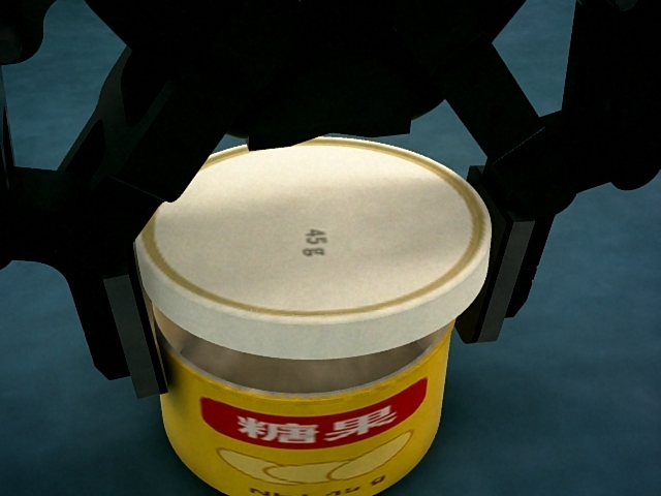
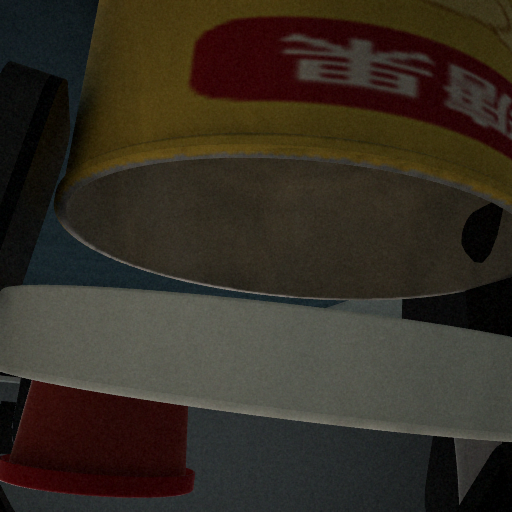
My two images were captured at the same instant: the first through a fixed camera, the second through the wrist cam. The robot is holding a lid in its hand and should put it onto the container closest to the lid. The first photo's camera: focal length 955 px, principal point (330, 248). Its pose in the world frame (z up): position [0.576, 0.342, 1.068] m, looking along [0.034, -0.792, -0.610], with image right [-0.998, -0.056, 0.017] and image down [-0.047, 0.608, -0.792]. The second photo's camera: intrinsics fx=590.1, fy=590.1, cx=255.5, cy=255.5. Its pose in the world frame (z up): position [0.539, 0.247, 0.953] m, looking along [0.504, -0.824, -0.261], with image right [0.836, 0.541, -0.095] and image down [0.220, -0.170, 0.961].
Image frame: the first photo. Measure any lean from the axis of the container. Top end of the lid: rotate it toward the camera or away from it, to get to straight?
Toward

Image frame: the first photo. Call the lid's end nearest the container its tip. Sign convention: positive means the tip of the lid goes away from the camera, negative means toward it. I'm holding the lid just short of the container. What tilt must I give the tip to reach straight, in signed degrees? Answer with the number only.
4.8

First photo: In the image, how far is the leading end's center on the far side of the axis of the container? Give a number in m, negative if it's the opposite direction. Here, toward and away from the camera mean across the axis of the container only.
-0.004

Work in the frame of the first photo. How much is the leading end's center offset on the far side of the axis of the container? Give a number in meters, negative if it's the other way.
-0.004

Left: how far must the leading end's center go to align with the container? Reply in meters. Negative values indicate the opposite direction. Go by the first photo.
0.003

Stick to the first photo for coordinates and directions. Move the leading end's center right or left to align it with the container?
left
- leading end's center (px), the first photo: (314, 249)
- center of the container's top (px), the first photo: (301, 284)
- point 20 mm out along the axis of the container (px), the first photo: (301, 213)
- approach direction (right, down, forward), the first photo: [-0.02, 0.79, 0.61]
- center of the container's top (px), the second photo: (292, 253)
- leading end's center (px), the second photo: (283, 331)
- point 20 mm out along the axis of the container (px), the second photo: (281, 383)
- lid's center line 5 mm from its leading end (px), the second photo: (279, 367)
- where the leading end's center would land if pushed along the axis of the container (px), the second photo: (290, 244)
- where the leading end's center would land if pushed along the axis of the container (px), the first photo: (313, 295)
